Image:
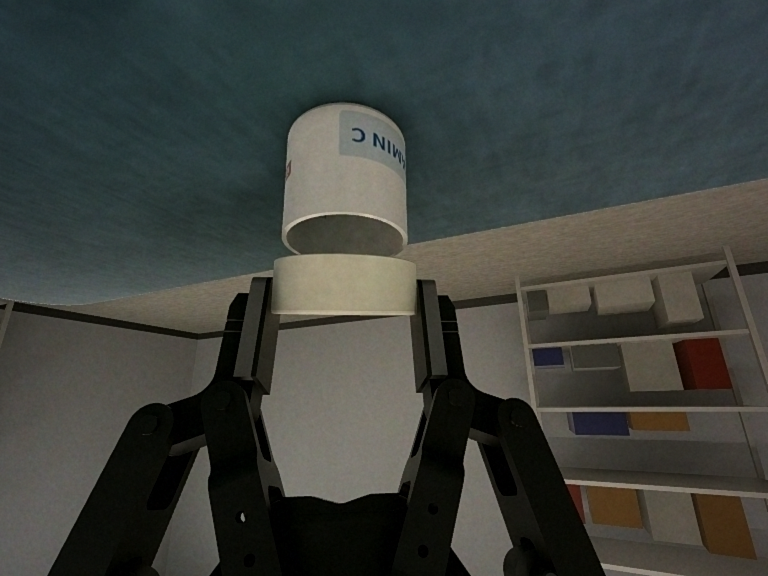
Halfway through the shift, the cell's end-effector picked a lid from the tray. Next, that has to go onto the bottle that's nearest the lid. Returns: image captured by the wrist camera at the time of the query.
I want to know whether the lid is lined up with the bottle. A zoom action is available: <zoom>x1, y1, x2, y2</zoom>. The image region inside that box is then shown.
<zoom>250, 130, 470, 350</zoom>
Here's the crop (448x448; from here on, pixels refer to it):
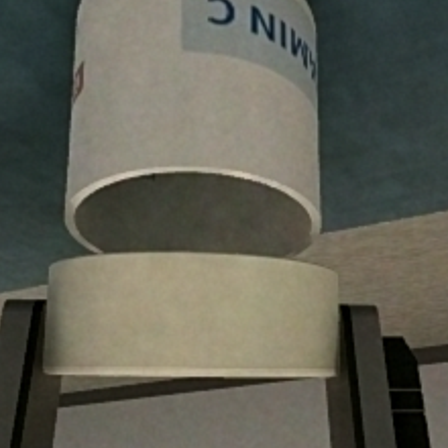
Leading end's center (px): [196, 273]
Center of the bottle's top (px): [194, 229]
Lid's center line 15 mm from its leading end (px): [195, 353]
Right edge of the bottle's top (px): [320, 233]
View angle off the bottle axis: 66°
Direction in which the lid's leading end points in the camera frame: [0.01, -1.00, 0.06]
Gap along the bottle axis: 9 mm
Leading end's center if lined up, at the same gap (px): [194, 273]
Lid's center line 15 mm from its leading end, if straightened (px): [195, 350]
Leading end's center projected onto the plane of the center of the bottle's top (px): [197, 228]
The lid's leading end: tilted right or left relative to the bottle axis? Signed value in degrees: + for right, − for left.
0
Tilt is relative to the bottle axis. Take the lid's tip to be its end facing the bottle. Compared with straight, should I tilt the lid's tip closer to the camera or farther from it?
Farther from the camera.
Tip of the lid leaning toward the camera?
Yes
